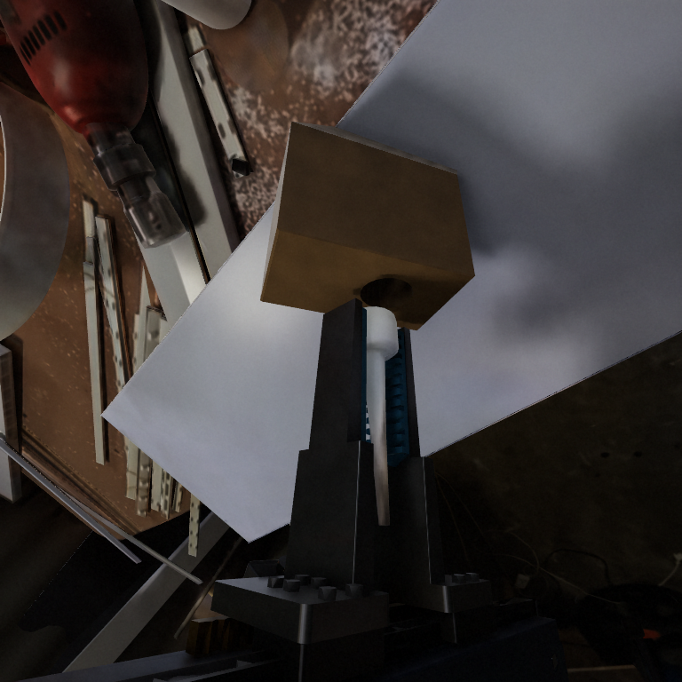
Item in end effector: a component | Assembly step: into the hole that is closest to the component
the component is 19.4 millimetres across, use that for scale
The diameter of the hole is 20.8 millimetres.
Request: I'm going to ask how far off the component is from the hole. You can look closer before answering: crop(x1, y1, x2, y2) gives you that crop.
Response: crop(180, 210, 510, 540)
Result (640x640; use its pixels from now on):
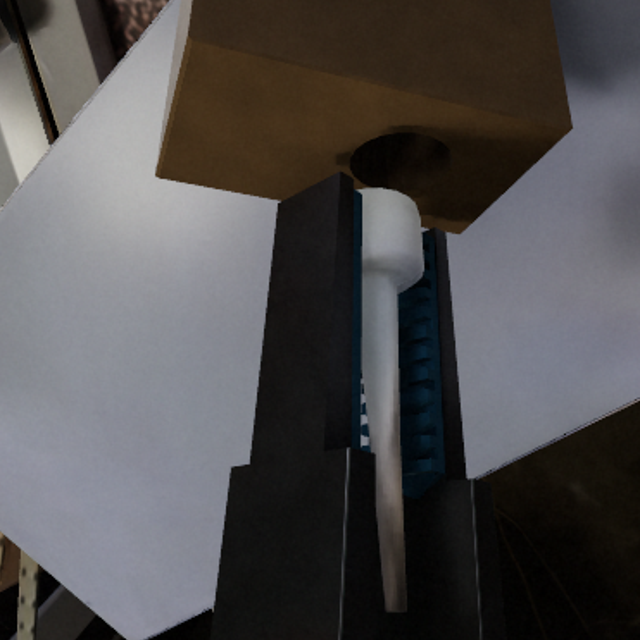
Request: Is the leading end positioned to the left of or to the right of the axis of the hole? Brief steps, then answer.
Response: Leading end at (369, 215), hole at (400, 163)
Gap along the axis ≈ 11.9 mm
Pushed straight in, it lands at (369, 165)
Its miss has a component of 31.7 px to the left
Scale that way ≈ 4.9 px/mm
Offset = 31.7 / 4.9 = 6.5 mm
Answer: Left
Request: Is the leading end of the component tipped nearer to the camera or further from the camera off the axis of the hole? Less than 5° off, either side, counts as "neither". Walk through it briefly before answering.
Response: If it were straight, the component would be seen about 59° from end-on
It's seen about 57° from end-on
Its back end leans 59 - 57 = 2° nearer to the camera, so its leading end points further from the camera
Answer: neither
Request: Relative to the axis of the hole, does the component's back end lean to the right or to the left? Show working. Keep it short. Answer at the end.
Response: Leading end at (369, 215)
50 mm back along its center line: (386, 471)
If it were straight, that would be at (374, 474)
The difference has a component of 13.2 px to the right
At about 6.1 px/mm, that's 13.2 / 6.1 = 2.2 mm
Its back end leans asin(2.2 / 50) = 3° that way, so its leading end points to the left
Answer: Right
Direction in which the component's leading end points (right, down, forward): [-0.02, -0.87, 0.50]
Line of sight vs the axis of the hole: 55°
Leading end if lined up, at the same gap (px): (402, 213)
